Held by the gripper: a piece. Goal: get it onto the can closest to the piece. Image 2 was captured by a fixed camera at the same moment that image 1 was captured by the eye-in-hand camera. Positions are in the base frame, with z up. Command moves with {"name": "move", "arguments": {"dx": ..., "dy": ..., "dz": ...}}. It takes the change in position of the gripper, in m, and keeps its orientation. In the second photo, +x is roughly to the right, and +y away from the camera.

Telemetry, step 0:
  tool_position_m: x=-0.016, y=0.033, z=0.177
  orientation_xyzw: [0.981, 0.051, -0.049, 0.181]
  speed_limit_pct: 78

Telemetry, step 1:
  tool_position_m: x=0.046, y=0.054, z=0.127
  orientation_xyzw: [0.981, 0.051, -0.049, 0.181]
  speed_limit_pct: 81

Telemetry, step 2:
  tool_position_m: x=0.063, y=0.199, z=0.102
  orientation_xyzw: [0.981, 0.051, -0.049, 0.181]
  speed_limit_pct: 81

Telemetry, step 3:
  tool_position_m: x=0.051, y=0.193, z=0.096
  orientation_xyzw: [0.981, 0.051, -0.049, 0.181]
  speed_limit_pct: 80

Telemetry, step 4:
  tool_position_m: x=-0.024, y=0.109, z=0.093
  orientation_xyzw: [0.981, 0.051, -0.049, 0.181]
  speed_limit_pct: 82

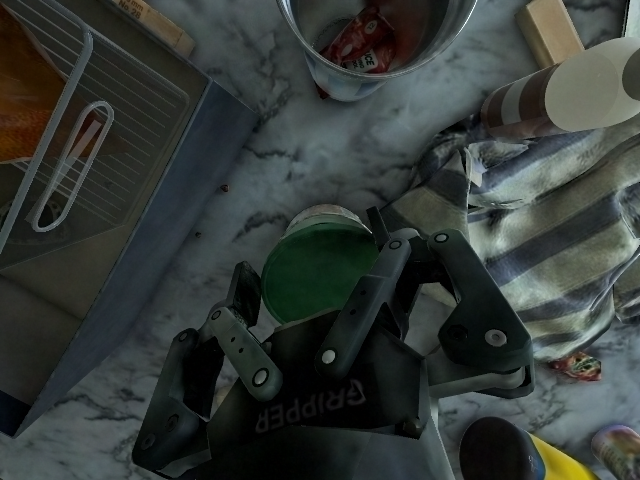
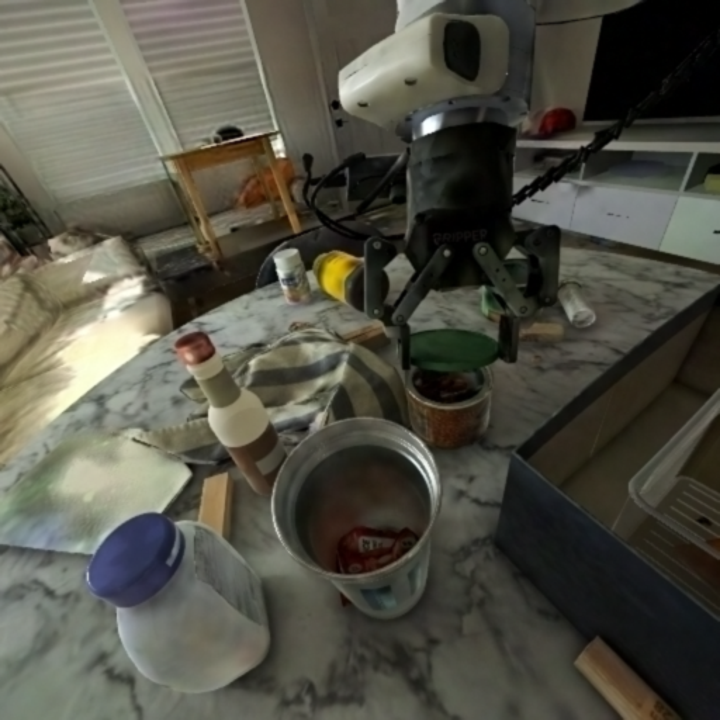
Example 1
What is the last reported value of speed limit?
82%
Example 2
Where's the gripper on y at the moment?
0.109 m
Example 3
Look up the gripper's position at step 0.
x=-0.016, y=0.033, z=0.177
